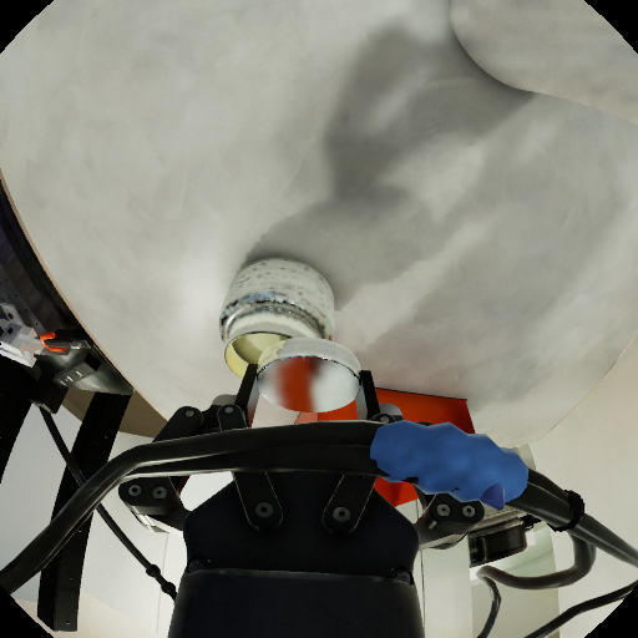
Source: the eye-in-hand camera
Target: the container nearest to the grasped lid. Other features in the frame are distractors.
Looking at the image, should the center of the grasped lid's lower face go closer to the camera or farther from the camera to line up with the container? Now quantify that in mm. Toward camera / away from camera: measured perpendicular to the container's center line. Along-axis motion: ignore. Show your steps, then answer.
Leading end at (309, 371), container at (270, 364)
Gap along the axis ≈ 1.4 mm
Pushed straight on, it lands at (309, 369)
Its miss has a component of 0.5 px farther from the camera
Scale that way ≈ 0.95 px/mm
Offset = 0.5 / 0.95 = 0.5 mm
So: Closer, 0.5 mm
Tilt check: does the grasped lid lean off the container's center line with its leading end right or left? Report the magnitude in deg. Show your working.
Leading end at (309, 371)
10 mm back along its center line: (308, 384)
If it were straight, that would be at (308, 384)
The difference has a component of 0.2 px left
At about 1.68 px/mm, that's 0.2 / 1.68 = 0.1 mm
Its rear end leans asin(0.1 / 10) = 1° that way, so its leading end points right
So: Right, 1°
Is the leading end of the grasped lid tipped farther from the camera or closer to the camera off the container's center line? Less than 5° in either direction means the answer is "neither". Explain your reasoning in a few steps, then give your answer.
Leading end at (309, 371)
10 mm back along its center line: (308, 384)
If it were straight, that would be at (308, 384)
The difference has a component of 0.1 px closer to the camera
At about 0.91 px/mm, that's 0.1 / 0.91 = 0.1 mm
Its rear end leans asin(0.1 / 10) = 1° that way, so its leading end points farther from the camera
So: neither
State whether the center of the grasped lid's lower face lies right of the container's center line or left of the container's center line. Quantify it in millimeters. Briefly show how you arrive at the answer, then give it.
Leading end at (309, 371), container at (270, 364)
Gap along the axis ≈ 1.4 mm
Pushed straight on, it lands at (309, 369)
Its miss has a component of 39.1 px right
Scale that way ≈ 1.62 px/mm
Offset = 39.1 / 1.62 = 24.1 mm
So: Right, 24.1 mm
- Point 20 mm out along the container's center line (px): (266, 392)
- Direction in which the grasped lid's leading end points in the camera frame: [0.03, -0.69, 0.72]
